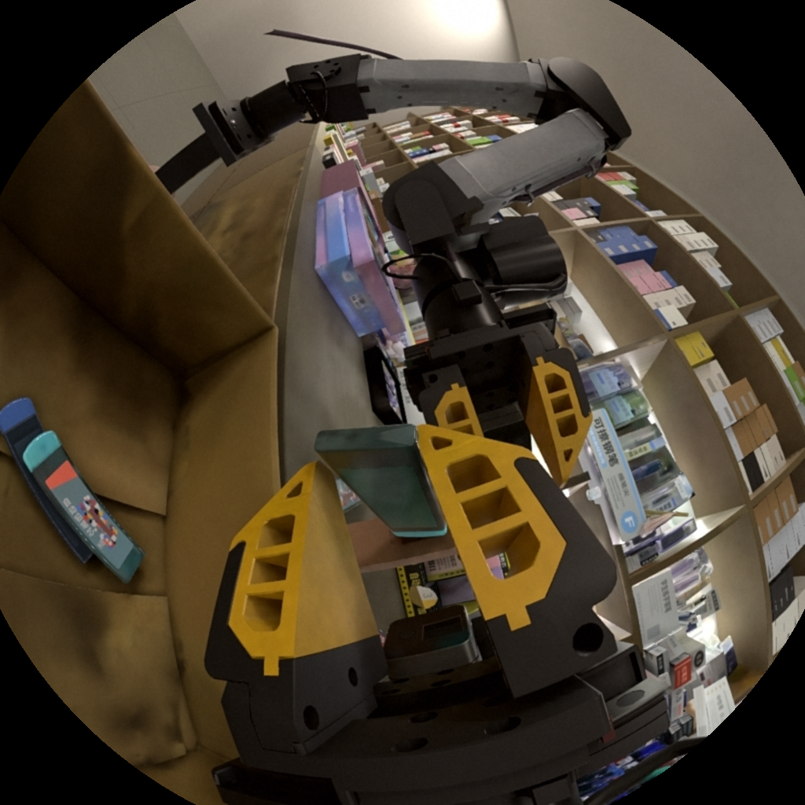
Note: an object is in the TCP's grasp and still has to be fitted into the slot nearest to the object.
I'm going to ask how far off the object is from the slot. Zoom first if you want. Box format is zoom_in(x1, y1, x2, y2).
zoom_in(300, 400, 520, 620)
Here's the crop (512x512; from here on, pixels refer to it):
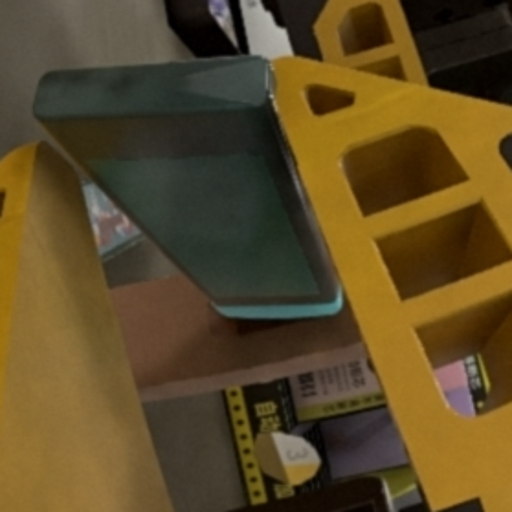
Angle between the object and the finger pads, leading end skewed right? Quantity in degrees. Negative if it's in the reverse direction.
-1.0
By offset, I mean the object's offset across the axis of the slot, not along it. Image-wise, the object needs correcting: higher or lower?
Higher
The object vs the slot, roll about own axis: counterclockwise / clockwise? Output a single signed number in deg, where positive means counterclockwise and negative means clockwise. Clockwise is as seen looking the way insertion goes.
-11.1
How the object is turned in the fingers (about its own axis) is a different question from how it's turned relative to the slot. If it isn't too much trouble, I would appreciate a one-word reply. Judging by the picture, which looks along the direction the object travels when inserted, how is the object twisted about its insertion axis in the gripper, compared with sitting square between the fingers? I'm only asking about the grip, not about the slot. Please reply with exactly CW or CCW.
CW
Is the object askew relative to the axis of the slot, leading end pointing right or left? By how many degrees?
left, 5.6 degrees
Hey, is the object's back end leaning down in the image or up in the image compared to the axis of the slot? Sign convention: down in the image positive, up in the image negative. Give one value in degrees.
-3.6
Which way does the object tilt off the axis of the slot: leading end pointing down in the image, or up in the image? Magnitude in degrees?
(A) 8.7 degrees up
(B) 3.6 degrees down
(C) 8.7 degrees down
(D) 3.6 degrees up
B
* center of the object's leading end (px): [282, 303]
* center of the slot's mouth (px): [268, 306]
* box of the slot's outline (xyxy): [204, 270, 335, 341]
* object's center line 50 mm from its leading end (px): [245, 247]
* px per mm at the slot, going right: 3.6
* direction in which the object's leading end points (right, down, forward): [0.20, 0.59, 0.78]
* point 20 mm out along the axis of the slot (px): [247, 294]
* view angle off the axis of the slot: 17.5 degrees
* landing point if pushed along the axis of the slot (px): [290, 308]
